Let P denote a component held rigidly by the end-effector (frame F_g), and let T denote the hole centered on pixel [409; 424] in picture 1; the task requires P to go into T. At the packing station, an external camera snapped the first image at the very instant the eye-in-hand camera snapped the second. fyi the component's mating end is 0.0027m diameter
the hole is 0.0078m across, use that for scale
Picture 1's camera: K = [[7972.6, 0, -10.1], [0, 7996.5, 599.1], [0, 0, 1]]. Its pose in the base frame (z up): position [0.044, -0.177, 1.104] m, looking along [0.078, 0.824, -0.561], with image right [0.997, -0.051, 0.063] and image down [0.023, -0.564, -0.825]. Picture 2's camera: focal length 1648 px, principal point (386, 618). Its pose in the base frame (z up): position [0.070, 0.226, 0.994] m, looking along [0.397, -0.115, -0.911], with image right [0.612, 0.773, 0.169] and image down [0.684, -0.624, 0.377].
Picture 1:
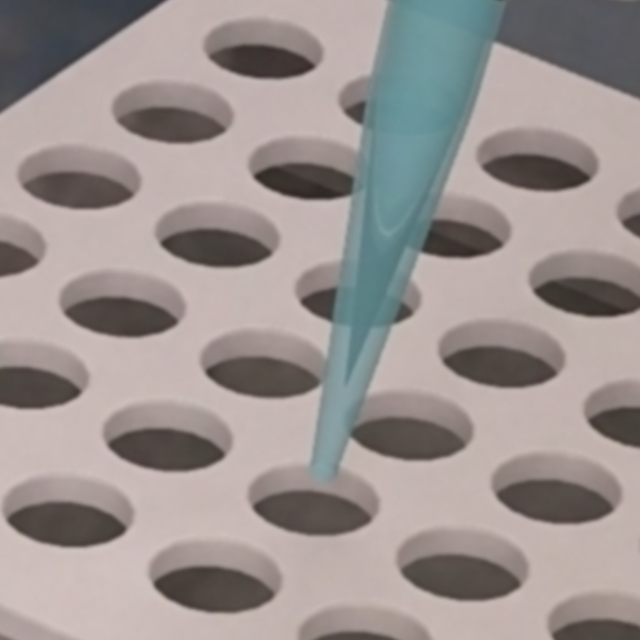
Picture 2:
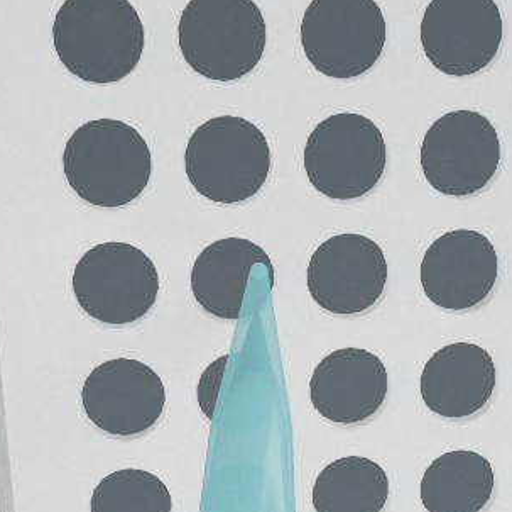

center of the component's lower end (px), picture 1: (322, 472)

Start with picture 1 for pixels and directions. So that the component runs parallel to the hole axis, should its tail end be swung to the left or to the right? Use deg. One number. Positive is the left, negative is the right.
6

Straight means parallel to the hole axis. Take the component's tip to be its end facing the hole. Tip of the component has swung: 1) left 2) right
1
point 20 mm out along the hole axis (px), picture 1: (440, 139)
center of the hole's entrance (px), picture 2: (349, 276)
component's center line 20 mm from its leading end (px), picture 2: (254, 365)
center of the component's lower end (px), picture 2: (258, 270)
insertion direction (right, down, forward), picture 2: [-0.17, -0.38, 0.91]
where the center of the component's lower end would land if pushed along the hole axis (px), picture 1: (322, 476)
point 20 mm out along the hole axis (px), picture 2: (385, 323)

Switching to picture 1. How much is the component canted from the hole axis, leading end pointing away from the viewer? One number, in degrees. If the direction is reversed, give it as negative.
12
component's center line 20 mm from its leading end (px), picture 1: (384, 233)
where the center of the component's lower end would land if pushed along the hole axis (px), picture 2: (258, 270)

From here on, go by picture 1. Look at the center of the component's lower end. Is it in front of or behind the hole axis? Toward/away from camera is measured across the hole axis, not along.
in front

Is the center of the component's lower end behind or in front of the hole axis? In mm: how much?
6.8 mm in front

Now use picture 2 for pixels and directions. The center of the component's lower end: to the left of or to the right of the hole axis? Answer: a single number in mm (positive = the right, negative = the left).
-8.3

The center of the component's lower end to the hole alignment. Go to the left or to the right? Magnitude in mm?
8.3 mm right
